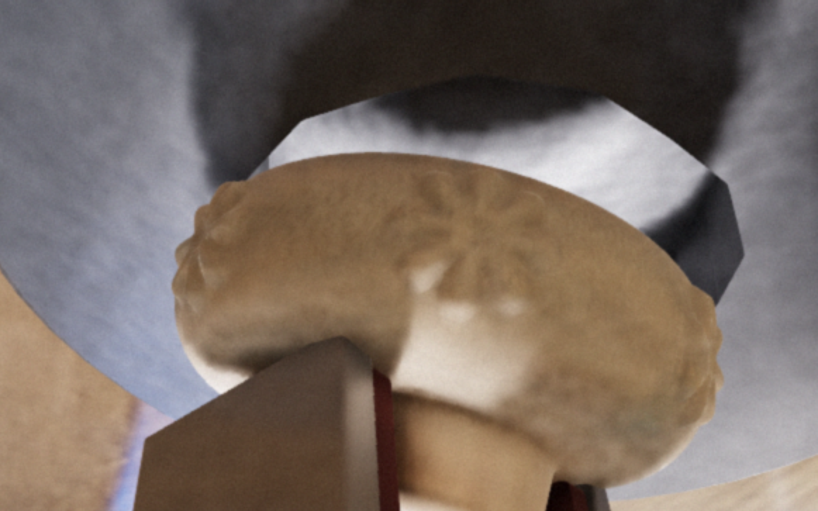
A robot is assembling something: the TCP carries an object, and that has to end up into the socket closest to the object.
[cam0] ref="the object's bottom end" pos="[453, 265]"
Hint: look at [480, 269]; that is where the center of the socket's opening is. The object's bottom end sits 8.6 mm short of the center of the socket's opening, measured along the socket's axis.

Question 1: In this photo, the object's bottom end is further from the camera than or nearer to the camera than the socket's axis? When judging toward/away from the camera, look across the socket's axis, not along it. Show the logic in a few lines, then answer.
Leading end at [453, 265], socket at [480, 269]
Gap along the axis ≈ 8.6 mm
Pushed straight in, it lands at [458, 203]
Its miss has a component of 64.4 px nearer to the camera
Scale that way ≈ 5.9 px/mm
Offset = 64.4 / 5.9 = 10.9 mm
=> Nearer

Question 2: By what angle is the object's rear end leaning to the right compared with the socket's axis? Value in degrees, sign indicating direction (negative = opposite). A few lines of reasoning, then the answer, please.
Leading end at [453, 265]
20 mm back along its center line: [411, 454]
If it were straight, that would be at [439, 438]
The difference has a component of 28.8 px to the left
At about 10.93 px/mm, that's 28.8 / 10.93 = 2.6 mm
Its rear end leans asin(2.6 / 20) = 7° that way, so its leading end points to the right
=> -7

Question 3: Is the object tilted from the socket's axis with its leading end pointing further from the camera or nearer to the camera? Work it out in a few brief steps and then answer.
If it were straight, the object would be seen about 51° from end-on
It's seen about 66° from end-on
Its rear end leans 66 - 51 = 15° further from the camera, so its leading end points nearer to the camera
=> Nearer

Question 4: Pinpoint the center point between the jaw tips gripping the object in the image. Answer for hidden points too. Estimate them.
[388, 473]

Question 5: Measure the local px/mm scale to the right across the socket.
8.7

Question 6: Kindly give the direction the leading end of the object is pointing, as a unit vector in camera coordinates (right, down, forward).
[0.23, -0.90, 0.38]

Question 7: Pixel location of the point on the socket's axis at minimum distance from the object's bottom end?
[476, 330]

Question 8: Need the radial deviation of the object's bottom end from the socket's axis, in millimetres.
11.3

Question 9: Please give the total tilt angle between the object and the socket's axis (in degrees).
16
